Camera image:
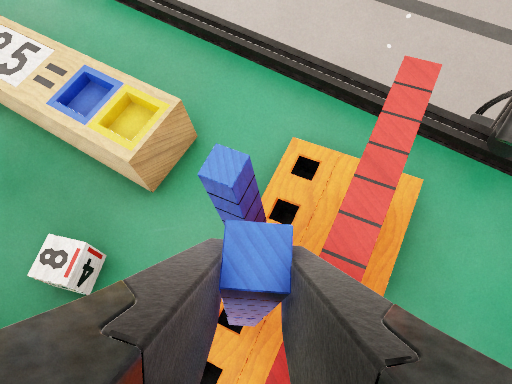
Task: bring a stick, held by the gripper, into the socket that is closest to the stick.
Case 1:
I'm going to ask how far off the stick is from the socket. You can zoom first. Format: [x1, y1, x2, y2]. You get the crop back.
[200, 274, 310, 384]
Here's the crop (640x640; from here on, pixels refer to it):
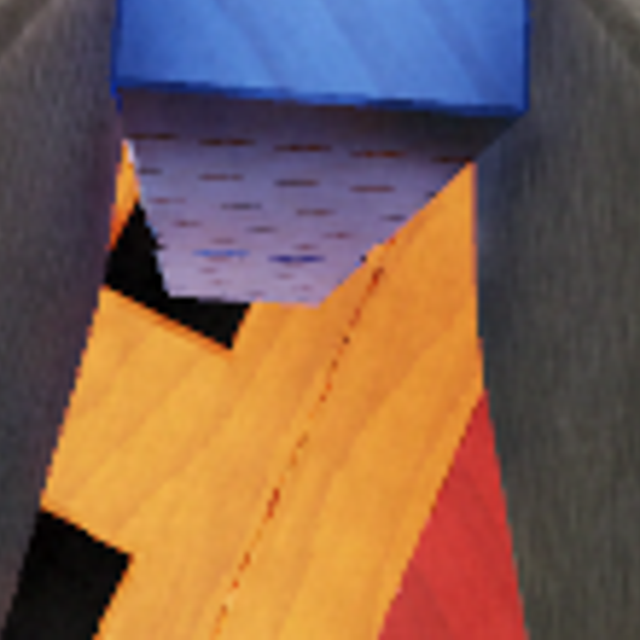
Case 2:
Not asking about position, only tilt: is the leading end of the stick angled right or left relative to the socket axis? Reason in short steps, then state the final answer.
Leading end at (249, 220)
50 mm back along its center line: (264, 164)
If it were straight, that would be at (143, 102)
The difference has a component of 120.2 px right
At about 13.8 px/mm, that's 120.2 / 13.8 = 8.7 mm
Its back end leans asin(8.7 / 50) = 10° that way, so its leading end points left
So: Left
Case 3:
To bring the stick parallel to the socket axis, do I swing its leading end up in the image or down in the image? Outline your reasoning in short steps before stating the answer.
Leading end at (249, 220)
50 mm back along its center line: (264, 164)
If it were straight, that would be at (143, 102)
The difference has a component of 61.8 px down in the image
At about 14.2 px/mm, that's 61.8 / 14.2 = 4.4 mm
Its back end leans asin(4.4 / 50) = 5° that way, so its leading end points up in the image
So: Down
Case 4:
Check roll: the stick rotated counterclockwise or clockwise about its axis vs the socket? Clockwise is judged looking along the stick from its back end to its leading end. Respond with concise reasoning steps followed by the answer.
Across its leading end, its midline runs from (173, 214) to (325, 226)
Matched to the socket, that would run from (181, 185) to (318, 255)
So it's rolled about 22° counterclockwise
So: Counterclockwise
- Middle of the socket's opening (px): (195, 242)
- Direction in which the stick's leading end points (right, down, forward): [-0.05, 0.37, 0.93]
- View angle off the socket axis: 14°
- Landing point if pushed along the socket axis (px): (283, 257)
